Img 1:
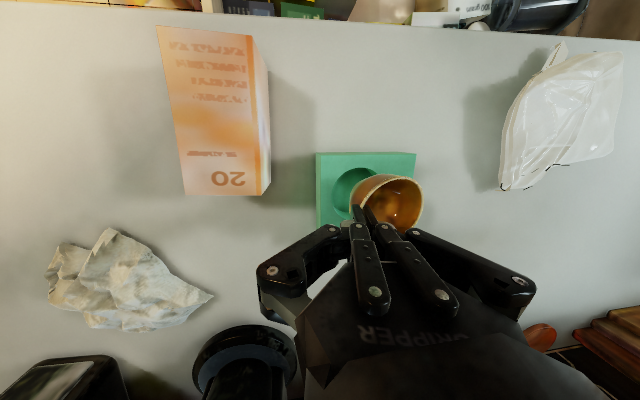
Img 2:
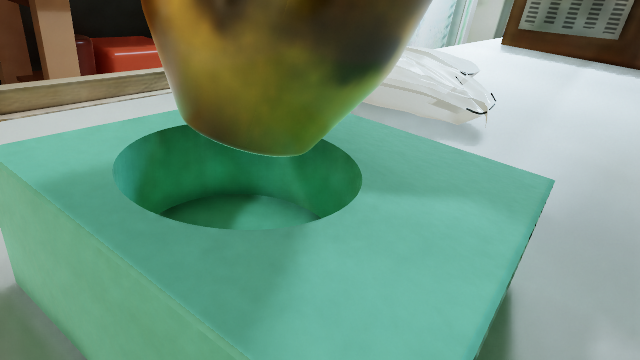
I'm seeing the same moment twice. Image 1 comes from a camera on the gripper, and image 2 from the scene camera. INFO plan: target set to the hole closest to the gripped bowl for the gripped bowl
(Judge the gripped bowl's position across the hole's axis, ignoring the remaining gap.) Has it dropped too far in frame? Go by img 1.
No
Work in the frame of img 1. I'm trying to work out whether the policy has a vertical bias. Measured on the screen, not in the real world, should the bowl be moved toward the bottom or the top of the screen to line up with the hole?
Bottom
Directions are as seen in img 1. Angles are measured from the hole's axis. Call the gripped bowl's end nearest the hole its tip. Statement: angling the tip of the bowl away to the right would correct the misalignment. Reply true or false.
true
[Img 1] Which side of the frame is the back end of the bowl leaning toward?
Right
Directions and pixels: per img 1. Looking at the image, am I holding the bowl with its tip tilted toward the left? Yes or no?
Yes
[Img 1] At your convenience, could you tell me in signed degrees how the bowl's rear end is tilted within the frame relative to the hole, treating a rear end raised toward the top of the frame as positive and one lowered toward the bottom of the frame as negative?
-6°
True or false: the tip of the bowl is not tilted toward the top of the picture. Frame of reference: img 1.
False
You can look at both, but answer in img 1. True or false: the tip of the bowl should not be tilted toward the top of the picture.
True
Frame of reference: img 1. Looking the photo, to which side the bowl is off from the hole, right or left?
Right
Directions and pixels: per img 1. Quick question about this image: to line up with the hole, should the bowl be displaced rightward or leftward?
It should be displaced leftward.
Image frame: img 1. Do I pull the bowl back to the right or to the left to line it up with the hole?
left
